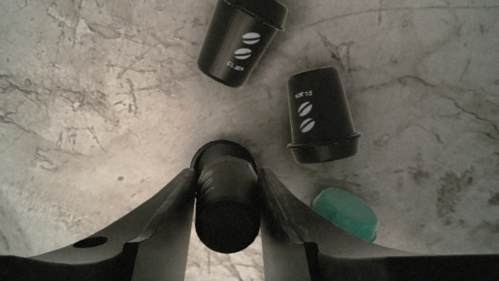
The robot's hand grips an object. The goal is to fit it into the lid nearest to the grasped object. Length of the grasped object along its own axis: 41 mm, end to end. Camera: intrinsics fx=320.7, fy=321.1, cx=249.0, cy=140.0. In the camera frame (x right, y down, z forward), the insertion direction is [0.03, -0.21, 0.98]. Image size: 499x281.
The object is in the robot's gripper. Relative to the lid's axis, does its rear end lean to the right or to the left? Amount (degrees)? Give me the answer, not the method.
right, 6°
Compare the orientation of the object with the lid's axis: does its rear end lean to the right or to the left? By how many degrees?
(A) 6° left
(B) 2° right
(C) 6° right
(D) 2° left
C
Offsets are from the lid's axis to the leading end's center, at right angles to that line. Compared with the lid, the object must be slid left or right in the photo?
Left
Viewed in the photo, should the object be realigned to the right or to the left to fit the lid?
Left
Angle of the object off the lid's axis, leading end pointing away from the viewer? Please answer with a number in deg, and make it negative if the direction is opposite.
-3
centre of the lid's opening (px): (223, 173)
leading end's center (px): (228, 183)
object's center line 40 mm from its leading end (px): (227, 227)
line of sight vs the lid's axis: 19°
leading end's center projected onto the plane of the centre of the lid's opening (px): (230, 176)
